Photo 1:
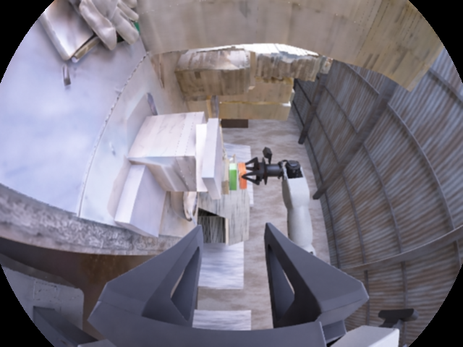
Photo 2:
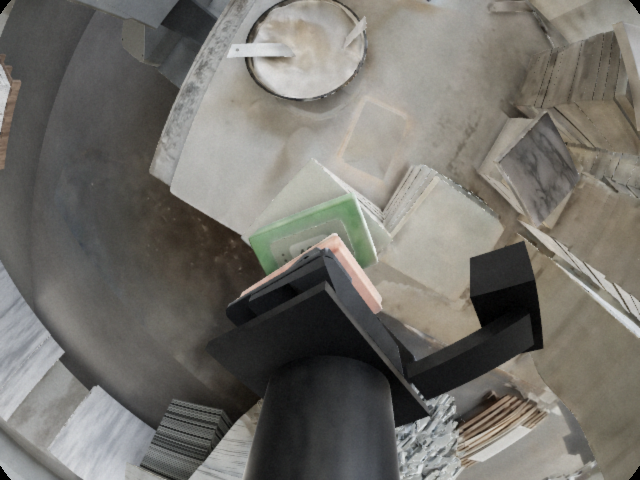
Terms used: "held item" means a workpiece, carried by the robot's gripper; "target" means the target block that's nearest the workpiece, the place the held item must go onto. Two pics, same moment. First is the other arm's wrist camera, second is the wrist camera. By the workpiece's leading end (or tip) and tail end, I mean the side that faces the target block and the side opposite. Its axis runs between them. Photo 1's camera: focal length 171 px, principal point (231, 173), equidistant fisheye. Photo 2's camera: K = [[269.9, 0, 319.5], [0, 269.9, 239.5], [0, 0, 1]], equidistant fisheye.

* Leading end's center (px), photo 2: (307, 291)
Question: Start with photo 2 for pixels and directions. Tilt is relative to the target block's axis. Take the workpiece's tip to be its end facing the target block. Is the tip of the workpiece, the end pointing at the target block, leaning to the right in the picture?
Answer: No
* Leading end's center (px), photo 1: (238, 176)
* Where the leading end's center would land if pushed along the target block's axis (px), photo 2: (309, 286)
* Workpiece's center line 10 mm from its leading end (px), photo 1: (241, 176)
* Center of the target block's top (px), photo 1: (236, 176)
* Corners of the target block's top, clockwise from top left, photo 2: (246, 238), (355, 197), (379, 264), (276, 296)
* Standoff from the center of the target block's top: 8.3 mm
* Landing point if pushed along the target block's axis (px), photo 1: (236, 176)
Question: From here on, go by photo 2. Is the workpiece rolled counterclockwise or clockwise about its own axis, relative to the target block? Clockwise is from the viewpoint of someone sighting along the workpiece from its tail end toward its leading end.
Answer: Counterclockwise
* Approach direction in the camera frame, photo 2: [0.10, -0.34, 0.94]
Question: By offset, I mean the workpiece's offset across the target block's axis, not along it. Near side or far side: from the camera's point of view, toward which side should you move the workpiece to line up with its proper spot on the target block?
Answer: Near side
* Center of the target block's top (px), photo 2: (312, 251)
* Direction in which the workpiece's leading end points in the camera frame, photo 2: [0.00, -0.35, 0.94]
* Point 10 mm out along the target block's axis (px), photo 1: (239, 176)
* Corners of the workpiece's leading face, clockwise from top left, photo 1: (237, 163), (238, 172), (239, 189), (238, 179)
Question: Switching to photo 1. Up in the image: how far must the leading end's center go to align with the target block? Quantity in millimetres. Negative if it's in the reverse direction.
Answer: -1.2
